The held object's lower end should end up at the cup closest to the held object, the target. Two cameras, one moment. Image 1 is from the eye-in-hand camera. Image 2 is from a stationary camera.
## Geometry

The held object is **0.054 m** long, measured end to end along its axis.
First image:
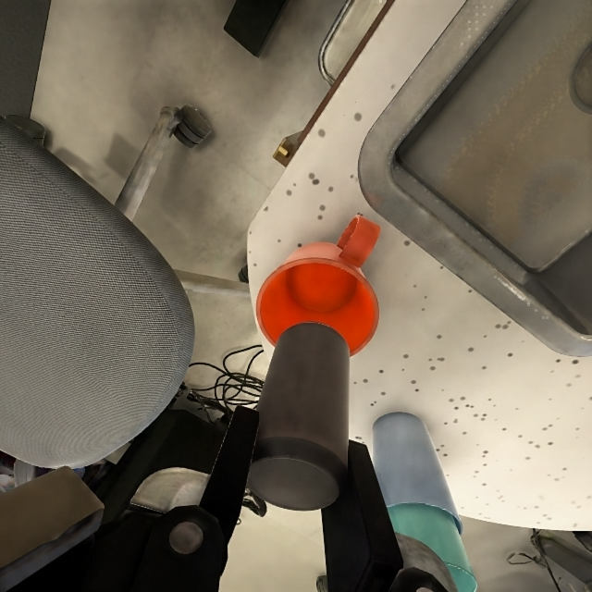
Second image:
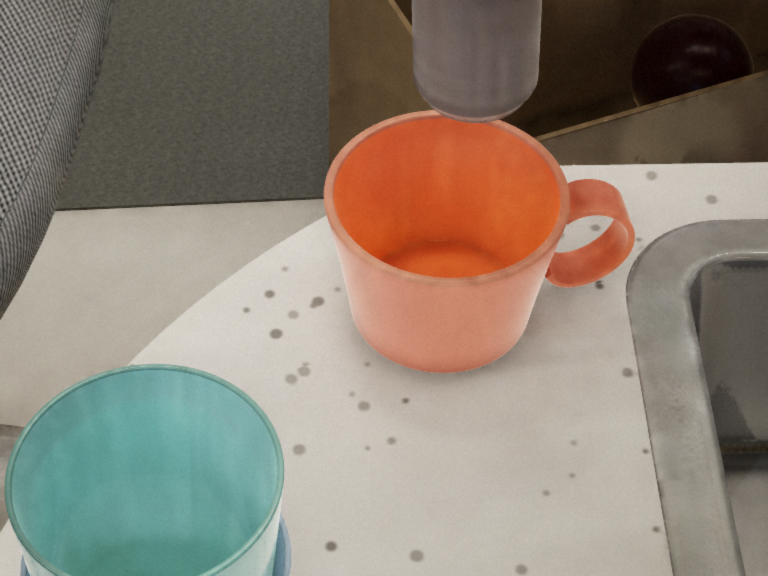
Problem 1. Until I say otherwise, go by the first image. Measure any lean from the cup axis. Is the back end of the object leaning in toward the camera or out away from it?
away
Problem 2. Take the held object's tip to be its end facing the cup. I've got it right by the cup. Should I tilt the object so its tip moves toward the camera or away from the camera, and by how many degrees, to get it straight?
Tip away from the camera, 3°
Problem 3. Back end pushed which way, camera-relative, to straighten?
Toward the camera.
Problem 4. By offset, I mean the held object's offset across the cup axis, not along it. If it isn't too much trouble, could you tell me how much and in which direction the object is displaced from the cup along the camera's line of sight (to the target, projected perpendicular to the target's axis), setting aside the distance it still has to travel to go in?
5.6 mm toward the camera
